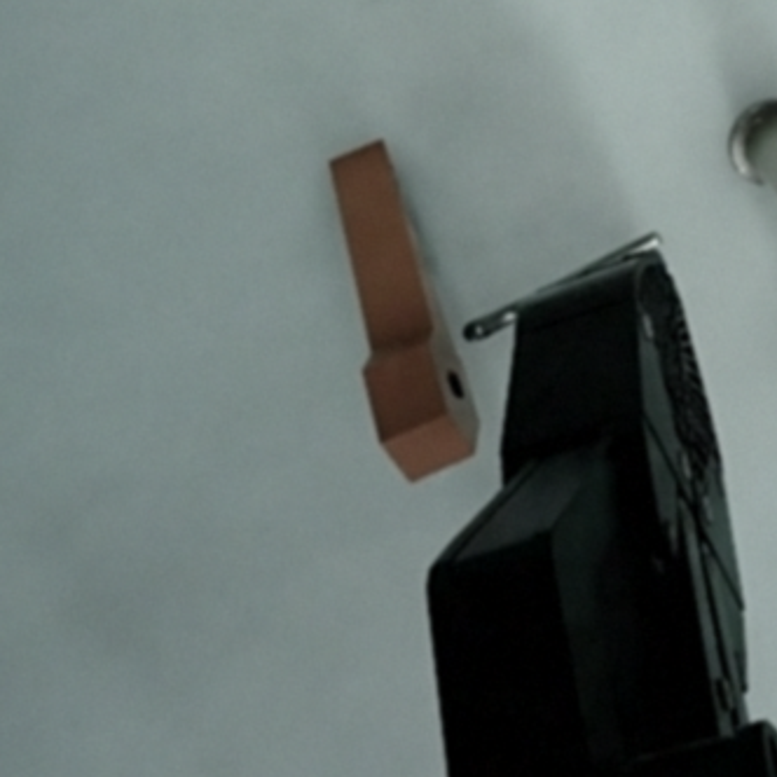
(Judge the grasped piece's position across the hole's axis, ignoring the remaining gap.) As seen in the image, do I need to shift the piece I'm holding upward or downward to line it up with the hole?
downward

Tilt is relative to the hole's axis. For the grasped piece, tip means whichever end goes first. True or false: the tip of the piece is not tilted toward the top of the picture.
True
